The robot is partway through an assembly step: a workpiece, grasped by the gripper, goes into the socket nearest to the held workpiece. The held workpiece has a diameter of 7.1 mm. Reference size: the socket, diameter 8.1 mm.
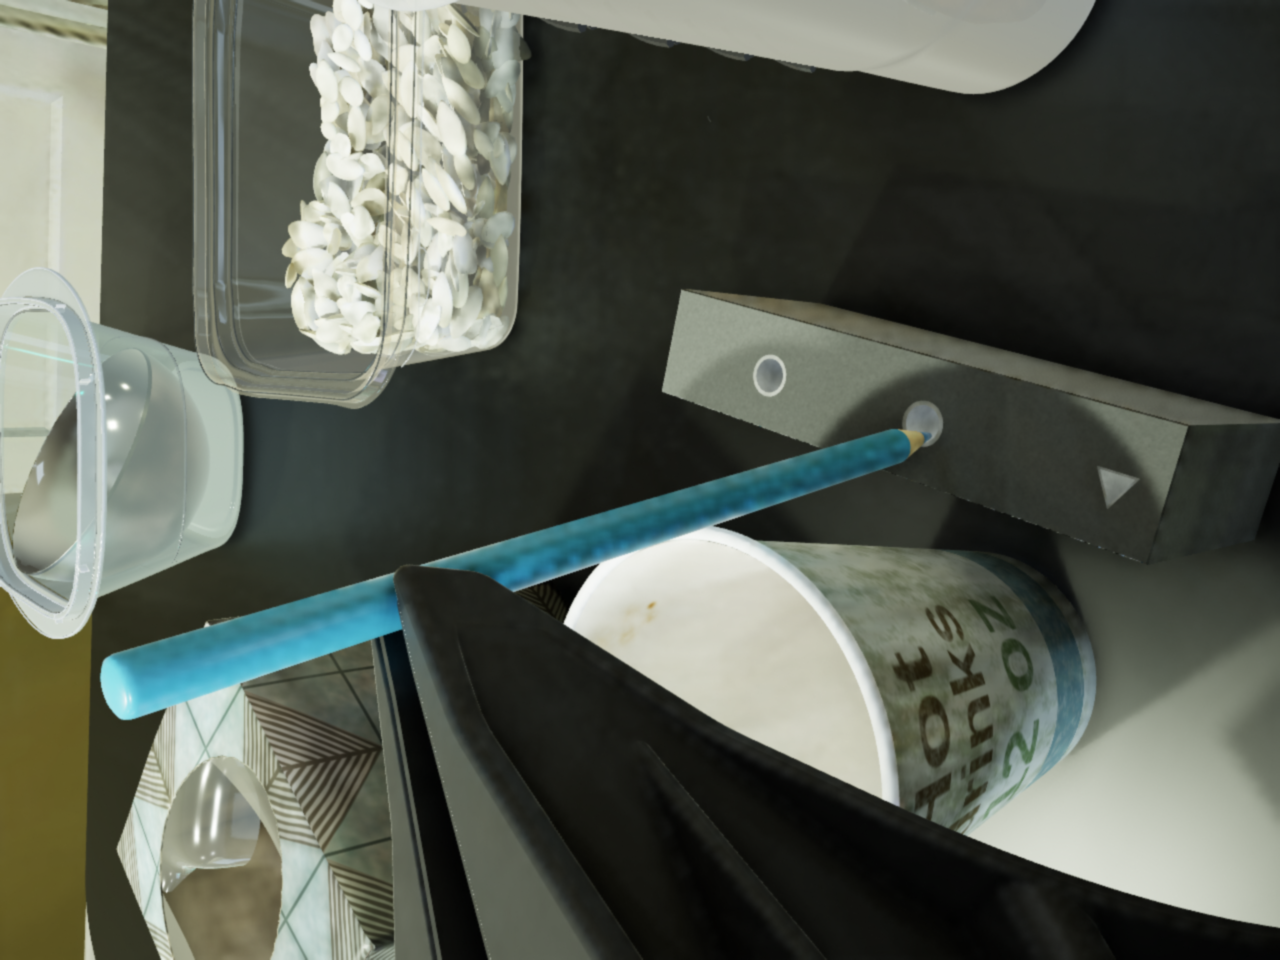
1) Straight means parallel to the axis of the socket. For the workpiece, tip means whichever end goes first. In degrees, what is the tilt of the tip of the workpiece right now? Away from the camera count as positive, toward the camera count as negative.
+3°
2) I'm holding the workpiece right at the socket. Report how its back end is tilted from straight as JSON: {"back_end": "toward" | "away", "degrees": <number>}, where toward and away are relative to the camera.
{"back_end": "toward", "degrees": 3}
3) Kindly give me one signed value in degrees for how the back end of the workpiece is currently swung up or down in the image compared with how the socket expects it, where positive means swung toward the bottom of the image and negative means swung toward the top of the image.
+8°
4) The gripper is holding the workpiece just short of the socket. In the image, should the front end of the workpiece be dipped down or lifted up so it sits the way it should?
down
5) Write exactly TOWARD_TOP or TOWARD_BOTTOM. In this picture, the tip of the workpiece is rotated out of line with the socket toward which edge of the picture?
TOWARD_TOP
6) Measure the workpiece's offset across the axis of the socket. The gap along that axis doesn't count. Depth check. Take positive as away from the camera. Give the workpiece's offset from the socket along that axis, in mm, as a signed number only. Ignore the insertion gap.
-3.2
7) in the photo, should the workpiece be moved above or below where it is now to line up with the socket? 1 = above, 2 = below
1
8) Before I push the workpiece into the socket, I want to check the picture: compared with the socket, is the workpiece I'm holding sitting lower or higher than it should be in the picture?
lower
